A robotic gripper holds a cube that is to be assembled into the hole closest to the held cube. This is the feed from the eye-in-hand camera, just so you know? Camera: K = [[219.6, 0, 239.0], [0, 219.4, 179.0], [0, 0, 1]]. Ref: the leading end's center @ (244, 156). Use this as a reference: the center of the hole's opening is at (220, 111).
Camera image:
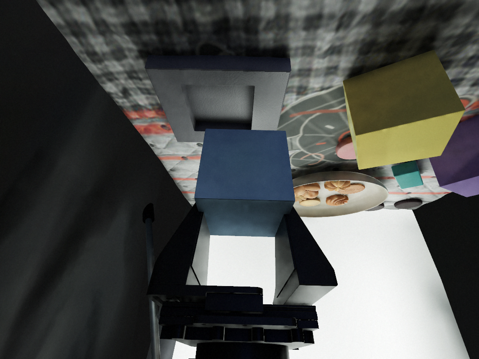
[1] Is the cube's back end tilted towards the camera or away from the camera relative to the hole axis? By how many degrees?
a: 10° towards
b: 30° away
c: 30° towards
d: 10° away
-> a
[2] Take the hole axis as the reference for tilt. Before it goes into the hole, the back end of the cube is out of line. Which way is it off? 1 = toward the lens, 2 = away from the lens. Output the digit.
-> 1
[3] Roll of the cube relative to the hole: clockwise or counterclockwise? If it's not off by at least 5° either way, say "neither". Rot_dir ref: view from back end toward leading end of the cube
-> neither
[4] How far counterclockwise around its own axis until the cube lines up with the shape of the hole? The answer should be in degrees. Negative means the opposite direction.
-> 0
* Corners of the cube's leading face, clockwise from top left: (205, 128), (286, 130), (274, 177), (212, 176)
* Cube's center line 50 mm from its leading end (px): (243, 209)
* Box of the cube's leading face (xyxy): [205, 128, 286, 177]
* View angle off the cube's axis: 49°
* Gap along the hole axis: 46.8 mm
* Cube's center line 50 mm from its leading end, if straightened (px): (242, 213)
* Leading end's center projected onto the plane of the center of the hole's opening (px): (245, 113)
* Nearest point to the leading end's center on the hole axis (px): (216, 154)
